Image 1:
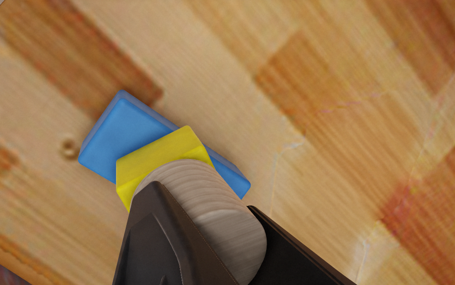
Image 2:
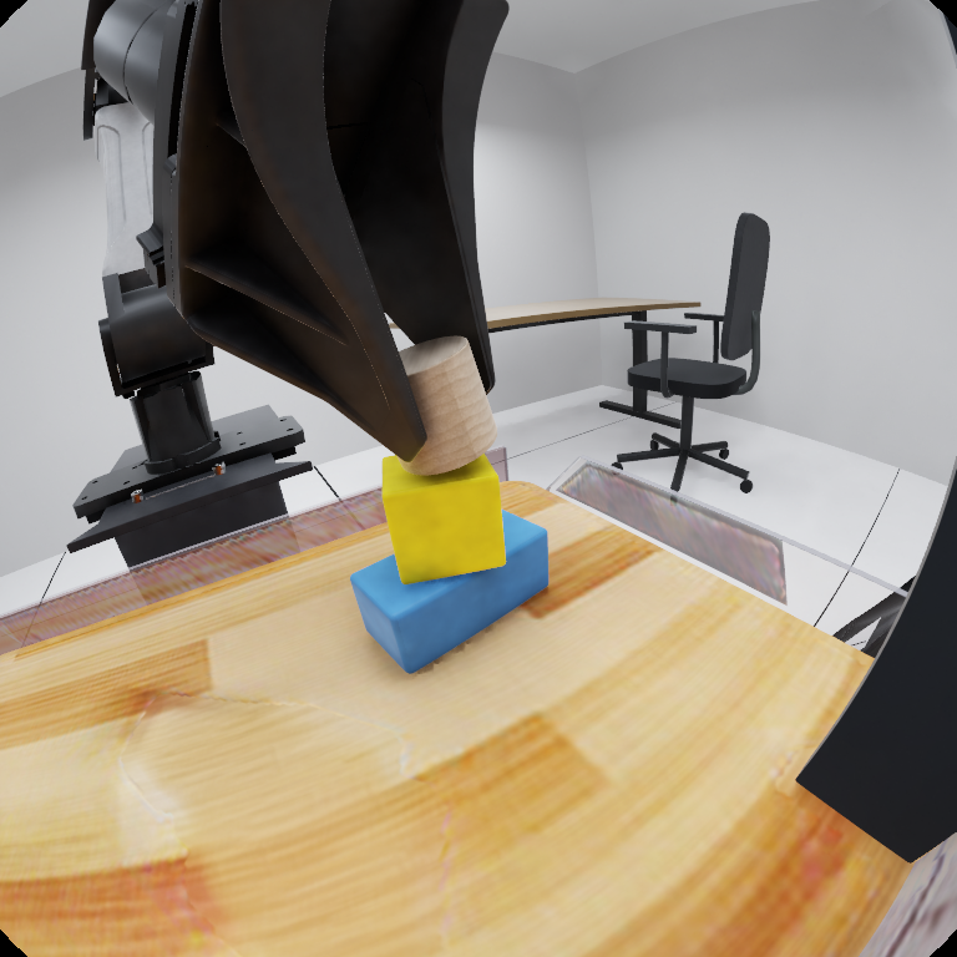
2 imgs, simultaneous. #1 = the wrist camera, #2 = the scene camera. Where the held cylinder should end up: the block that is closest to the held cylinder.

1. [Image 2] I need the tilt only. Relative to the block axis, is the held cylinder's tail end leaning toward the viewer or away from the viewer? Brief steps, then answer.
If it were straight, the held cylinder would be seen about 70° from end-on
It's seen about 64° from end-on
Its tail end leans 70 - 64 = 6° toward the viewer, so its leading end points away from the viewer
=> Toward

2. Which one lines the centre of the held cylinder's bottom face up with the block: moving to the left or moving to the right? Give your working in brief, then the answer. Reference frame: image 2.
Leading end at (448, 445), block at (434, 464)
Gap along the axis ≈ 5.3 mm
Pushed straight on, it lands at (450, 462)
Its miss has a component of 16.4 px to the right
Scale that way ≈ 3.3 px/mm
Offset = 16.4 / 3.3 = 5.0 mm
=> Left
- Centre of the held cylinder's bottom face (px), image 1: (178, 203)
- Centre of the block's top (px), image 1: (182, 209)
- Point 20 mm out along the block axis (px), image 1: (192, 238)
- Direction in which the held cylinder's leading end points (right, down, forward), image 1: [-0.41, -0.40, 0.82]
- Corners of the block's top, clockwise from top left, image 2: (381, 456), (477, 440), (499, 474), (381, 495)
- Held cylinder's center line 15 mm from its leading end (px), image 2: (431, 401)
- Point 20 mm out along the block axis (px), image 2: (425, 400)
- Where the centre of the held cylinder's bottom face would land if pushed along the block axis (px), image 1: (176, 196)
